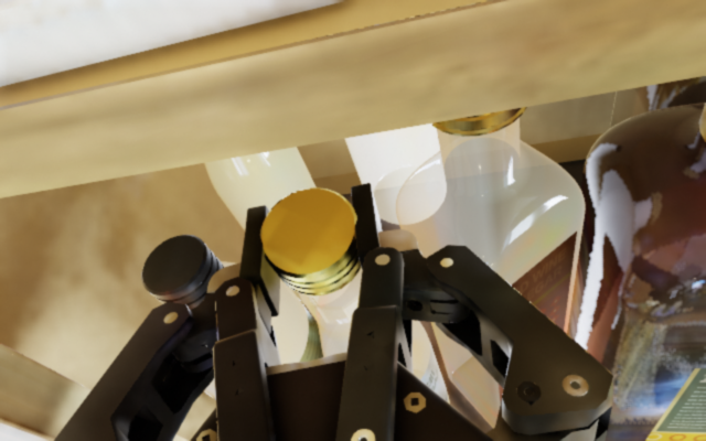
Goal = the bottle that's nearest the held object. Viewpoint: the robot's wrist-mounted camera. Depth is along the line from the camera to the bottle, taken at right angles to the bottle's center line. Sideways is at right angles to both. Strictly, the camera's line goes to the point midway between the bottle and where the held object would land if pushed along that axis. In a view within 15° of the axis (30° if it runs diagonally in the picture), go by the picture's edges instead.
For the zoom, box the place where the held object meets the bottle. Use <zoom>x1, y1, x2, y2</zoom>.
<zoom>210, 190, 420, 400</zoom>
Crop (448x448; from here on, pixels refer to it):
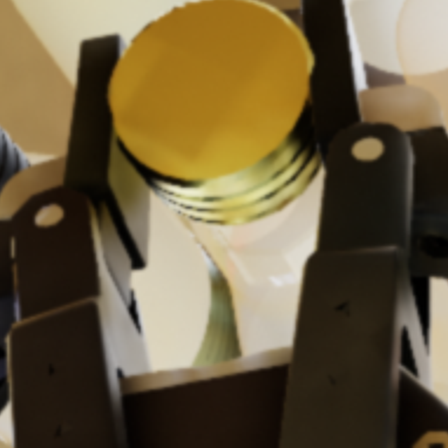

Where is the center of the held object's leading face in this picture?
[234, 131]

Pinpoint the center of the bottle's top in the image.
[268, 188]

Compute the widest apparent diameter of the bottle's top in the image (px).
170

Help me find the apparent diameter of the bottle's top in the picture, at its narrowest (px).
139

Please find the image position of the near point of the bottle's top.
[304, 253]

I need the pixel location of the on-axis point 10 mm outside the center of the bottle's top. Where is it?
[252, 160]

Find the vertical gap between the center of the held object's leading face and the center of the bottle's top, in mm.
23

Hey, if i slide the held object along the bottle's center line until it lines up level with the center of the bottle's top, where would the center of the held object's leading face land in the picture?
[271, 196]

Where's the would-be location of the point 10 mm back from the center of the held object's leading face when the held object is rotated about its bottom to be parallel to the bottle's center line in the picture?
[216, 99]

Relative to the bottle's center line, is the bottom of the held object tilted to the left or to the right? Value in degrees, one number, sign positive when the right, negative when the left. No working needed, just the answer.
0

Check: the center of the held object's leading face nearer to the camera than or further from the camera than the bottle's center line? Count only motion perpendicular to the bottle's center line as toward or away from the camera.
Nearer

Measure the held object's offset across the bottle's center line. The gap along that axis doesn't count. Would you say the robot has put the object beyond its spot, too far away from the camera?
No

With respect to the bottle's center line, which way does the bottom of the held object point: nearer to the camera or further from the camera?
Further

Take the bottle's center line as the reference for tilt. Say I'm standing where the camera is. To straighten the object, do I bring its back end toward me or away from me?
Away
